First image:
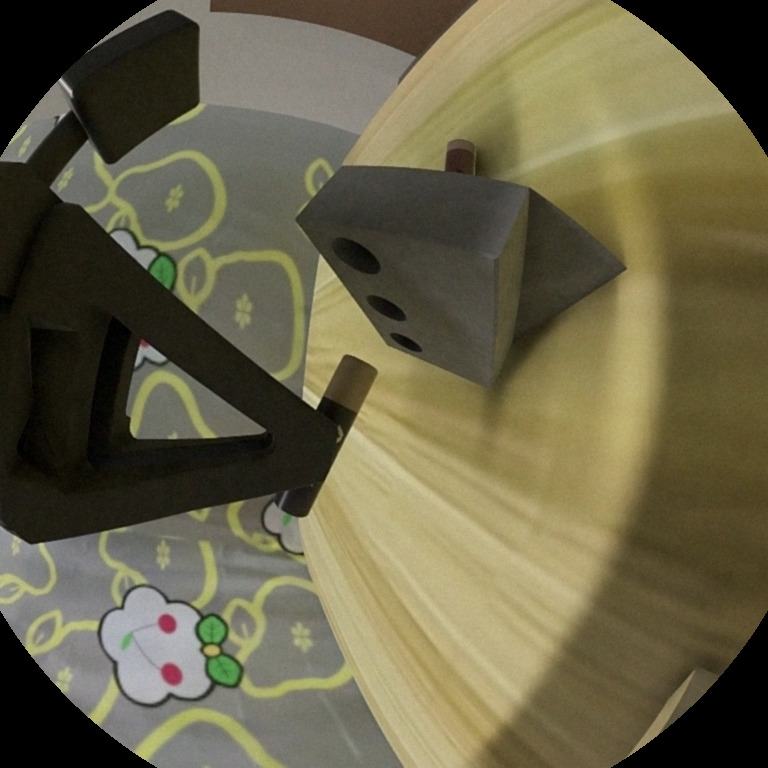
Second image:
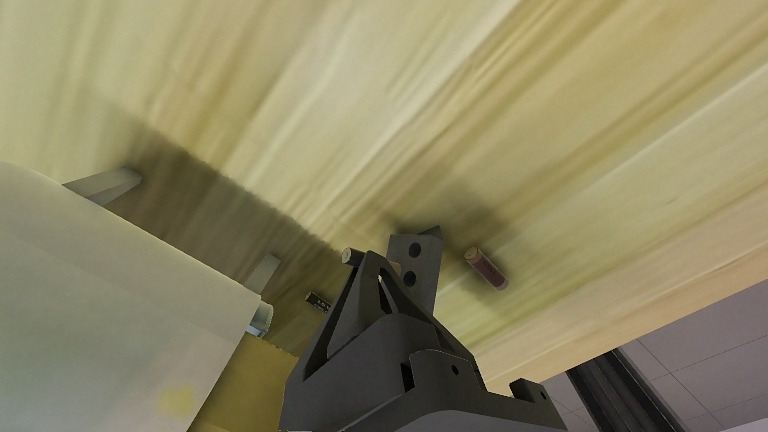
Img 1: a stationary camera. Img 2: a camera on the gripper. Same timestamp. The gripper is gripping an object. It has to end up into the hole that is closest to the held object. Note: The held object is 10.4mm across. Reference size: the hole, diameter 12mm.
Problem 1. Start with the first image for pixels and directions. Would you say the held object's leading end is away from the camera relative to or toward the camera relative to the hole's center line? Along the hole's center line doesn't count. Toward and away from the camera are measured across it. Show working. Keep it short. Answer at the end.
The first image: leading end at (361, 362), hole at (386, 308)
The second image: leading end at (396, 270), hole at (409, 279)
Let g be the gap along the axis, d the offset away from the first image's camera, and s the offset to the right in the first image
s ≈ 1.6 mm
In the first image it looks 15.3 mm out along the axis: 0.94 g + 0.34 d = 15.3
In the second image it looks -3.2 mm across the axis (down is positive): -0.89 d - 0.45 s = -3.2
Solving: g = 15.3 mm, d = 2.8 mm
So: Away
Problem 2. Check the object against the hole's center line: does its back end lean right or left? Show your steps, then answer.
Leading end at (361, 362)
30 mm back along its center line: (310, 465)
If it were straight, that would be at (306, 463)
The difference has a component of 5.0 px right
At about 3.84 px/mm, that's 5.0 / 3.84 = 1.3 mm
Its back end leans asin(1.3 / 30) = 2° that way, so its leading end points left
So: Right
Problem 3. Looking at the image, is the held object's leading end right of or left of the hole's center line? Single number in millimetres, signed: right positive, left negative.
1.6
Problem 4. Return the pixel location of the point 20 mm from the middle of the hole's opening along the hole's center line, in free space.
(348, 374)
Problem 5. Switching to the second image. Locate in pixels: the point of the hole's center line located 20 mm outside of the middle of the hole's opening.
(390, 274)
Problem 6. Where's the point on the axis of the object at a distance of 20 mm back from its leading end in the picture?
(375, 264)
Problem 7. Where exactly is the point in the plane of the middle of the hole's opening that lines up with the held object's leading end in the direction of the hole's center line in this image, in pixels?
(410, 274)
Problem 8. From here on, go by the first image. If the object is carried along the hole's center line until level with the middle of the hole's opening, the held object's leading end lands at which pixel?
(389, 314)
